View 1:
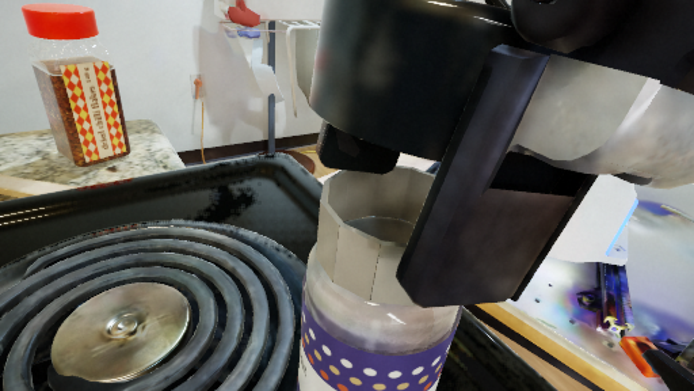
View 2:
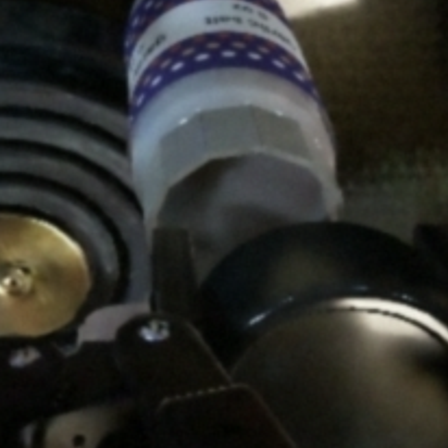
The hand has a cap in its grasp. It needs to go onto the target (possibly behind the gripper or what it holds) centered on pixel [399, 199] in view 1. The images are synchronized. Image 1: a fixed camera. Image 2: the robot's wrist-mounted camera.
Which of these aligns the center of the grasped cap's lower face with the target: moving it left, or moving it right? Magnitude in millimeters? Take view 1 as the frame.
Left, 1.5 mm

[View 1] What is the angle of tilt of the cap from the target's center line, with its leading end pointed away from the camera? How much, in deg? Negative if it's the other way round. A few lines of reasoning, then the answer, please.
If it were straight, the cap would be seen about 71° from end-on
It's seen about 74° from end-on
Its rear end leans 74 - 71 = 3° away from the camera, so its leading end points towards the camera
Answer: -3

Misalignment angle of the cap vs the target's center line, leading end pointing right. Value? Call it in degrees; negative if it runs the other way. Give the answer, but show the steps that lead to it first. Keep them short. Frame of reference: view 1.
Leading end at [421, 124]
20 mm back along its center line: [455, 12]
If it were straight, that would be at [445, 10]
The difference has a component of 10.1 px right
At about 6.06 px/mm, that's 10.1 / 6.06 = 1.7 mm
Its rear end leans asin(1.7 / 20) = 5° that way, so its leading end points left
Answer: -5

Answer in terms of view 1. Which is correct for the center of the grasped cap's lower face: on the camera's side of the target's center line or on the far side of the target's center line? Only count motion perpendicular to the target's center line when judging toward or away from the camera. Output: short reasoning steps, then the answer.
View 1: leading end at [421, 124], target at [399, 199]
View 2: leading end at [317, 331], target at [245, 233]
Let g be the gap along the axis, d the offset away from view 1's camera, and s the offset to the right in view 1
s ≈ 1.5 mm
In view 1 it looks 15.0 mm out along the axis: 0.86 g + 0.5 d = 15.0
In view 2 it looks 18.6 mm out along the axis: 0.59 g - 0.56 d - 0.58 s = 18.6
Solving: g = 23.4 mm, d = -10.2 mm
Answer: Camera's side

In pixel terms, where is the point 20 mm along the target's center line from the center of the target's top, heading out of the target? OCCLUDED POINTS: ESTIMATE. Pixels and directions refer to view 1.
[414, 122]

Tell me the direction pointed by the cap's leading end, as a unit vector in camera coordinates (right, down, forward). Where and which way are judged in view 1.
[-0.19, 0.86, 0.47]

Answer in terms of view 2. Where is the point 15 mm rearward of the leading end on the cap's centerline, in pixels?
[335, 388]

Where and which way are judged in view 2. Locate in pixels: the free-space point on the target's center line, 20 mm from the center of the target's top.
[259, 300]

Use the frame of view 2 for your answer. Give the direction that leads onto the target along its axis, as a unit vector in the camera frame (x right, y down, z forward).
[0.00, -0.47, 0.88]

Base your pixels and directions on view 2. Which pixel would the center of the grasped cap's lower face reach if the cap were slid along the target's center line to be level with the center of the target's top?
[293, 250]

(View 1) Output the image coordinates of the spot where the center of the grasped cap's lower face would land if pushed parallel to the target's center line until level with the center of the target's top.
[400, 223]
